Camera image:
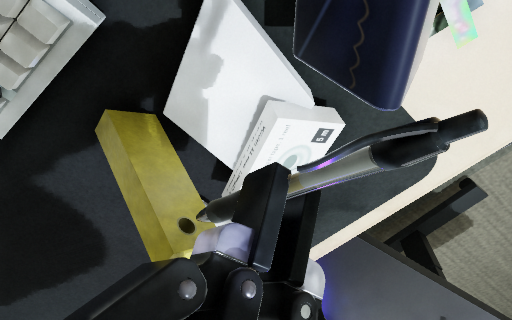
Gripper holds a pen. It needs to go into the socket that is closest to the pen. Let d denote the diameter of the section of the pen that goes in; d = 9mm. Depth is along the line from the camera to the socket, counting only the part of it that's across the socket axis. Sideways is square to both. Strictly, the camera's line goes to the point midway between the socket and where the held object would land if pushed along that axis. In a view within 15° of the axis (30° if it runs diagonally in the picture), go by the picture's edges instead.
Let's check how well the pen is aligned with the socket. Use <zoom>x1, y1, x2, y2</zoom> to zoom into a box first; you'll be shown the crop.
<zoom>140, 170, 240, 270</zoom>
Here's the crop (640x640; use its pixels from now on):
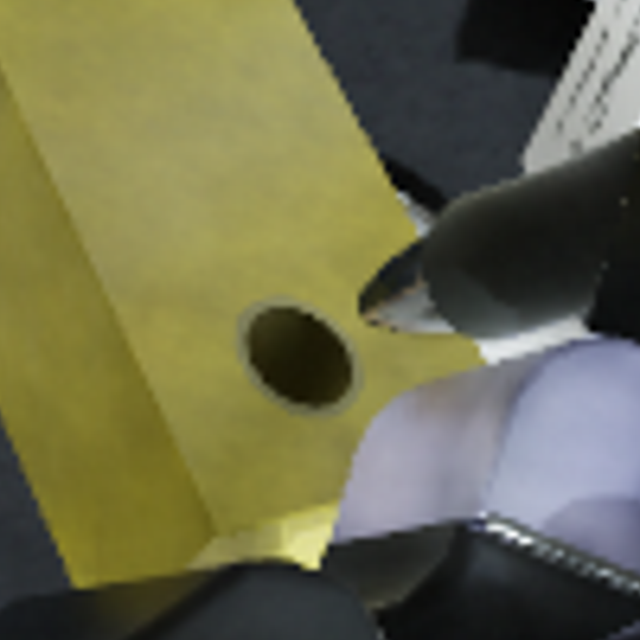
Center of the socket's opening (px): (299, 356)
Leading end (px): (377, 304)
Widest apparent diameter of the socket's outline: 119 px
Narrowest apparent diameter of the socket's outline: 85 px
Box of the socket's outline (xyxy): [245, 306, 352, 407]
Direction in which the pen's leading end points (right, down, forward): [-0.58, 0.28, 0.77]
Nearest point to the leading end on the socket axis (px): (339, 309)
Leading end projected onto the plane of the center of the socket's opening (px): (337, 350)
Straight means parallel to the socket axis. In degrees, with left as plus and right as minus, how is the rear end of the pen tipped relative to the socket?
-14°
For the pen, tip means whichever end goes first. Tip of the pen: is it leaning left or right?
Left.
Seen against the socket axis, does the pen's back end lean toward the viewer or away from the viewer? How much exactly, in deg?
Toward, 23°
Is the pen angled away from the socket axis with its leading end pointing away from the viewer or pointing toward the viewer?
Away
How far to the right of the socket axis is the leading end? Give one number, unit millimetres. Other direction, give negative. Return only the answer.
2
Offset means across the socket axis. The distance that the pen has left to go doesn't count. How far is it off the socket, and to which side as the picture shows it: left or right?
2 mm to the right
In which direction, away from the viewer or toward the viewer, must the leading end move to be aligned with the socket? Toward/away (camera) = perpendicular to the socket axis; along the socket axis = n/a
Toward
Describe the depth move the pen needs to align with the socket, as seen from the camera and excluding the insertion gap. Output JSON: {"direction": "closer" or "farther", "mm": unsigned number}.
{"direction": "closer", "mm": 3}
